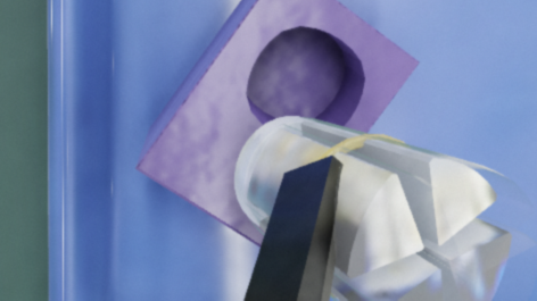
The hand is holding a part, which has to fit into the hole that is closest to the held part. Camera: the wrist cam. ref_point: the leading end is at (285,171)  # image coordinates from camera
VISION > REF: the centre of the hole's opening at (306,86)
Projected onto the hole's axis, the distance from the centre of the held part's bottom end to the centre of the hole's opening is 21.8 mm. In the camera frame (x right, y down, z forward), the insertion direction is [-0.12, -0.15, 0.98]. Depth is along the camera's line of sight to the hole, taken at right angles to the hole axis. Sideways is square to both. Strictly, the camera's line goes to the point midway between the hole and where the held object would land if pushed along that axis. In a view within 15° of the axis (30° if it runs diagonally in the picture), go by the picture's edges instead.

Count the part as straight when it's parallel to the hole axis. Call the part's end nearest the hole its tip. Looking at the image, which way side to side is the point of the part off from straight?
Left
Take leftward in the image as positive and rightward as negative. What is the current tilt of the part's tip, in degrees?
19°
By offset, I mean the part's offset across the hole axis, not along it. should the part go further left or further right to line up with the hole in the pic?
further right
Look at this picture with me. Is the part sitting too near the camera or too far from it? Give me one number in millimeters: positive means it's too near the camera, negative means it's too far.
-15.2 mm
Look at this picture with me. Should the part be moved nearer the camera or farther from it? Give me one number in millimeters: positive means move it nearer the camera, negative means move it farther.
+15.2 mm
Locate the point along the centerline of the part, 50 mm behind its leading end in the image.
(382,225)
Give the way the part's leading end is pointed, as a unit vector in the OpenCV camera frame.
[-0.45, -0.08, 0.89]
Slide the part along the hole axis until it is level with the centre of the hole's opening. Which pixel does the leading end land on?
(277,150)
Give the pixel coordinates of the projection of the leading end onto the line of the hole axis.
(318,100)
